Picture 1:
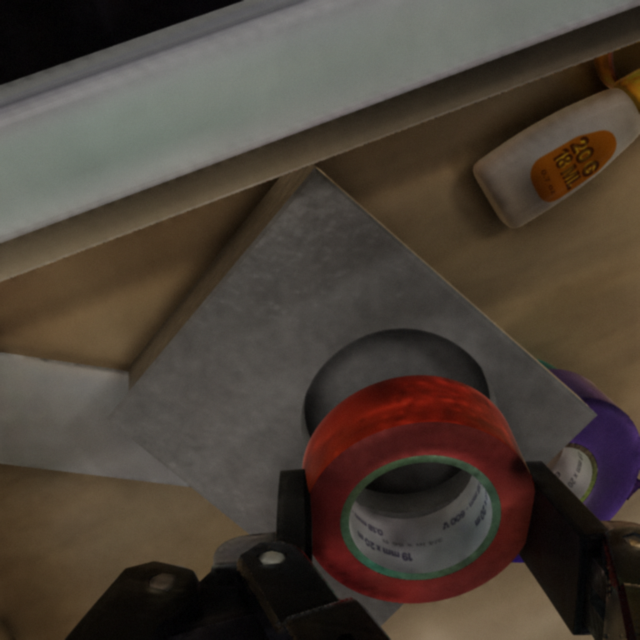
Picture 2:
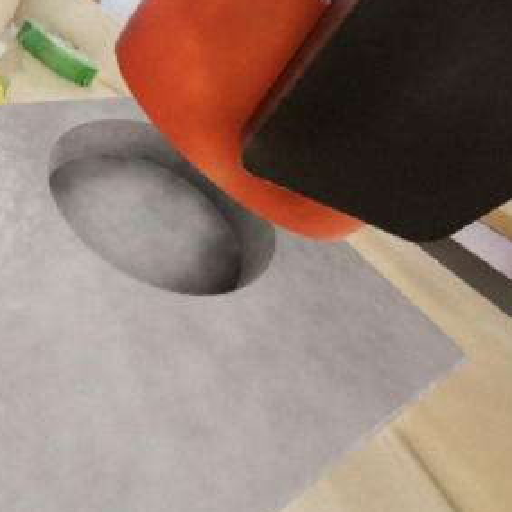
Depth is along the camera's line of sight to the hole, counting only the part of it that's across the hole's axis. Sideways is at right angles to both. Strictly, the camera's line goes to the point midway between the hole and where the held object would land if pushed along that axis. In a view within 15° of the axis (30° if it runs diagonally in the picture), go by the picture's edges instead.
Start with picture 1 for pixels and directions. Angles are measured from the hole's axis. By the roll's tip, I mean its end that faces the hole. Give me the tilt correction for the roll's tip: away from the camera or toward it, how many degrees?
Away from the camera, 13.3°
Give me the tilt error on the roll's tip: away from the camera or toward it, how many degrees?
Toward the camera, 13.3°
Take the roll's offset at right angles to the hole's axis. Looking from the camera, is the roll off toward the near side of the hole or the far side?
Far side
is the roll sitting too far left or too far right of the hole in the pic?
too far right
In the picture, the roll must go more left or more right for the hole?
More left
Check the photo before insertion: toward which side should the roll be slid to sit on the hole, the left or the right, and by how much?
The left, 1 mm
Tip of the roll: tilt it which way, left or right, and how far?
3.7° to the right
